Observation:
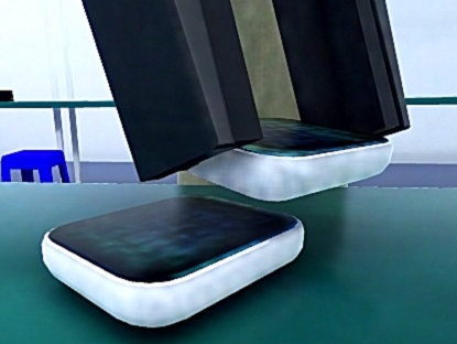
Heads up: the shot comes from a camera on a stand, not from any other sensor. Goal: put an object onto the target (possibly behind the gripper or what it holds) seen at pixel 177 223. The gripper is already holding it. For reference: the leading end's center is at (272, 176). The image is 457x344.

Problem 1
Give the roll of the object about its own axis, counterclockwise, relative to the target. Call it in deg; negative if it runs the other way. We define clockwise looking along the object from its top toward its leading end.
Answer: -5
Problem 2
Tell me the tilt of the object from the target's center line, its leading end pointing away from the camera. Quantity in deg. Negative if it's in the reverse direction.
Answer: 4
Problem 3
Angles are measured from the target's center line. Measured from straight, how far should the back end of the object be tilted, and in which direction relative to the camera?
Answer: 4°, away from the camera
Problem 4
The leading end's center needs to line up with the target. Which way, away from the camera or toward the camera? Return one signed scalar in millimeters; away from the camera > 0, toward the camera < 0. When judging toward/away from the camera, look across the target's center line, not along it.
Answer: -19.9
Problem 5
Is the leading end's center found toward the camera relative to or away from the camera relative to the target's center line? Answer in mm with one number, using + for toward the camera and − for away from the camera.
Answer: -19.9
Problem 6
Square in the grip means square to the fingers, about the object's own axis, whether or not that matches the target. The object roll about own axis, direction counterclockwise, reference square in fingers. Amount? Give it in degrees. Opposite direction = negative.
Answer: 0
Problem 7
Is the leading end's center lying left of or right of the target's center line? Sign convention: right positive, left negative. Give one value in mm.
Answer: 20.4
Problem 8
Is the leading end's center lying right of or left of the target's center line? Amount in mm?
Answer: Right, 20.4 mm
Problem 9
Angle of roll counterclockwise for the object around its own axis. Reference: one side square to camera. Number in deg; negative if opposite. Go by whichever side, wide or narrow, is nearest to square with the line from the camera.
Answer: -36
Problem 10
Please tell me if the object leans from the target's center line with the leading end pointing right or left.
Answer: Left
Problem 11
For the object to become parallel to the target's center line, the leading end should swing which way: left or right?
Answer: Right
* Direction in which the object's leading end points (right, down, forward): [-0.06, 0.92, 0.40]
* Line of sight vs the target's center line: 72 degrees
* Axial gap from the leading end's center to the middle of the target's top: 6.2 mm
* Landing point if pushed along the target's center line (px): (270, 201)
